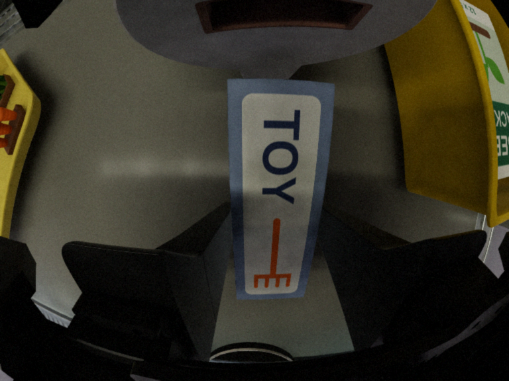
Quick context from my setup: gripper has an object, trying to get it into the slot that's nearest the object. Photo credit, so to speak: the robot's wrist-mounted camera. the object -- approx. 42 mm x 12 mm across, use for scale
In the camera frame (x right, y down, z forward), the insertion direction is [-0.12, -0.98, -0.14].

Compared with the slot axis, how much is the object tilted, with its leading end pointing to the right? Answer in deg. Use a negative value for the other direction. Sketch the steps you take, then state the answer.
Leading end at [281, 79]
50 mm back along its center line: [276, 192]
If it were straight, that would be at [295, 202]
The difference has a component of 19.6 px to the left
At about 2.31 px/mm, that's 19.6 / 2.31 = 8.5 mm
Its back end leans asin(8.5 / 50) = 10° that way, so its leading end points to the right
Answer: 10

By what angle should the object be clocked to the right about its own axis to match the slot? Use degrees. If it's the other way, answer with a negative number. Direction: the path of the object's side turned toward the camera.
1

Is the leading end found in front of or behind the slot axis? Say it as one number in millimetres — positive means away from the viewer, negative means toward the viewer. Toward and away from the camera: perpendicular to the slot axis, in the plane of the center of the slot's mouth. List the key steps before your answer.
Leading end at [281, 79], slot at [286, 12]
Gap along the axis ≈ 12.8 mm
Pushed straight in, it lands at [276, 52]
Its miss has a component of 37.8 px away from the viewer
Scale that way ≈ 1.33 px/mm
Offset = 37.8 / 1.33 = 28.4 mm
Answer: 28.4

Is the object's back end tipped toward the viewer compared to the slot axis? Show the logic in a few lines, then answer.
If it were straight, the object would be seen about 71° from end-on
It's seen about 86° from end-on
Its back end leans 86 - 71 = 15° away from the viewer, so its leading end points toward the viewer
Answer: no

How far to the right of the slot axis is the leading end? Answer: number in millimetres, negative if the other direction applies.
-6.0

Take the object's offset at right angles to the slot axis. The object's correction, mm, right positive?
6.0 mm
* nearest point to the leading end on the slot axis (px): [293, 46]
